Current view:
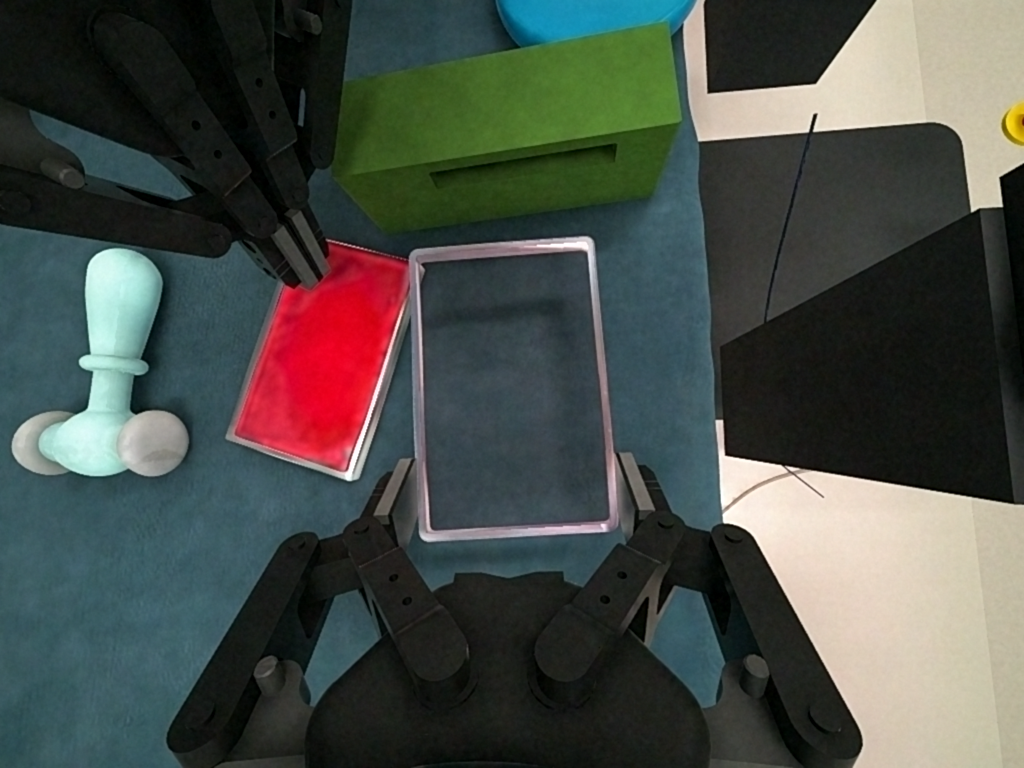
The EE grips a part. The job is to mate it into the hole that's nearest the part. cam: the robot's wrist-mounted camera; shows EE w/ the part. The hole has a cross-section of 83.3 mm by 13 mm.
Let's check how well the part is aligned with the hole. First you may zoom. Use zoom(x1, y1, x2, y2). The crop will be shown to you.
zoom(170, 60, 710, 600)
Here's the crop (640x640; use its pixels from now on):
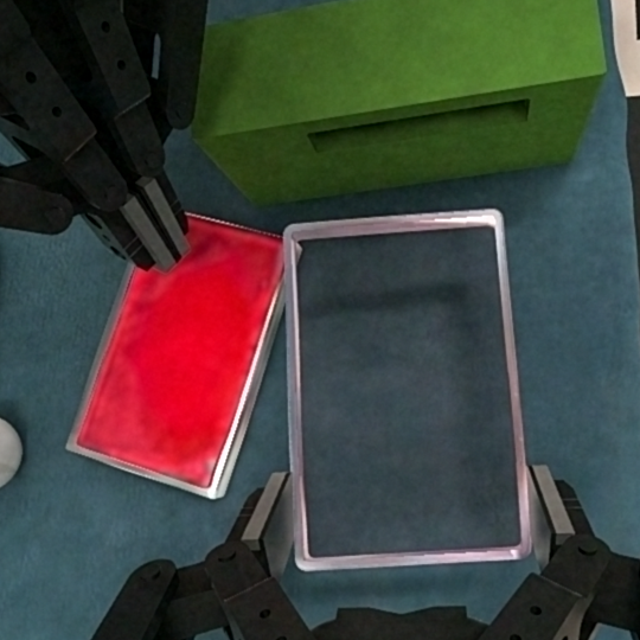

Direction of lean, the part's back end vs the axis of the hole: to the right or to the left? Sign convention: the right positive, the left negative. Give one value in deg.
-1

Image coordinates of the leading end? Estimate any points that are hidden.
x=392, y=221

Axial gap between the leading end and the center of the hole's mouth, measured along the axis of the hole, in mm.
34.0 mm

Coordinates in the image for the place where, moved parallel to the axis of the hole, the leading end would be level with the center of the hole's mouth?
x=385, y=139

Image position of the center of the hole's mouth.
x=417, y=127

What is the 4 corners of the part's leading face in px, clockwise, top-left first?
x=284, y=223, x=499, y=205, x=495, y=220, x=293, y=236

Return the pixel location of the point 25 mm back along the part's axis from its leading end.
x=396, y=285

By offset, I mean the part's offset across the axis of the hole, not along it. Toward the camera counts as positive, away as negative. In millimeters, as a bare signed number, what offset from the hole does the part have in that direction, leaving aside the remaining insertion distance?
-5.5

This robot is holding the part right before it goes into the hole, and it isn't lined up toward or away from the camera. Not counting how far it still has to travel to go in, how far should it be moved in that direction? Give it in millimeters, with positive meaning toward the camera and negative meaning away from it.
+5.5 mm

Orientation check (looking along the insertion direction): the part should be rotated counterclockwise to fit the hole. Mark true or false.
True

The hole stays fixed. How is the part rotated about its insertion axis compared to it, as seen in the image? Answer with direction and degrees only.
clockwise 4 degrees

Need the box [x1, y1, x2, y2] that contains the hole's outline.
[305, 97, 531, 153]

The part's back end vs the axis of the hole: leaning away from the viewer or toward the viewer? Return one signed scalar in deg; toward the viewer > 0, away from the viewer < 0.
-1

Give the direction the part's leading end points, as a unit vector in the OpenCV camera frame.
[-0.06, -0.99, 0.11]
